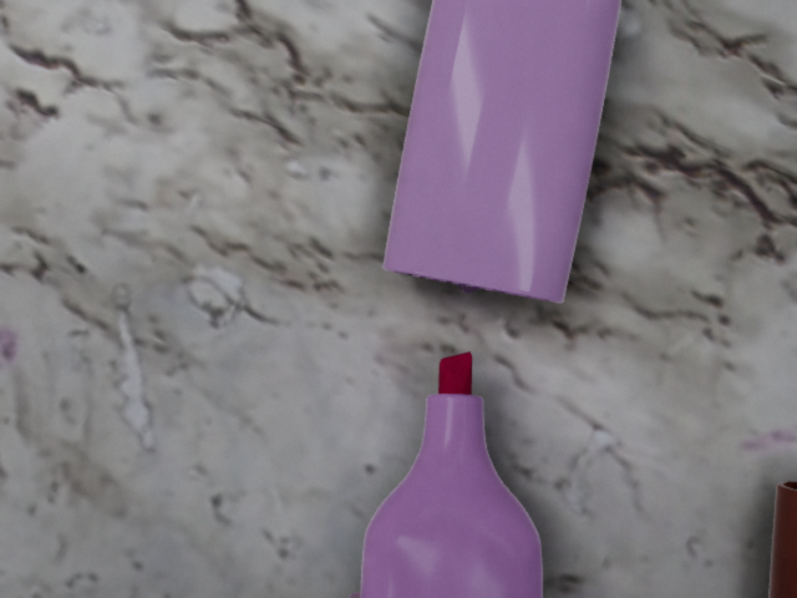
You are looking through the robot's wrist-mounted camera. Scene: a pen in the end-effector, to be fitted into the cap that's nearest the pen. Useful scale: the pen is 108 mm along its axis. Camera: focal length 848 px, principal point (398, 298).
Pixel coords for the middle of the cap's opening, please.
(472, 286)
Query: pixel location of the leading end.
(456, 351)
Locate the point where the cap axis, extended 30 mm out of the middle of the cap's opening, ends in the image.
(429, 510)
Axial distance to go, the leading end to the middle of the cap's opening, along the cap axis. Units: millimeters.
8.6 mm
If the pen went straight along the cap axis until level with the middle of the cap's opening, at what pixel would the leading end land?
(468, 285)
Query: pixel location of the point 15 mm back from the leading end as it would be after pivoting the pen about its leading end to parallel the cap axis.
(434, 465)
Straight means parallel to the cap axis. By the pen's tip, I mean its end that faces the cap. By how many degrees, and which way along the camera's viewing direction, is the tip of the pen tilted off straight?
12° away from the camera
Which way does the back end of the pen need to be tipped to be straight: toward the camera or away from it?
The back end needs to be tipped away from the camera.
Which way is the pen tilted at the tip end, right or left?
Left
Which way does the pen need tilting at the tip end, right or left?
Right
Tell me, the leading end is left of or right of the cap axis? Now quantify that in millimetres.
0.5 mm left
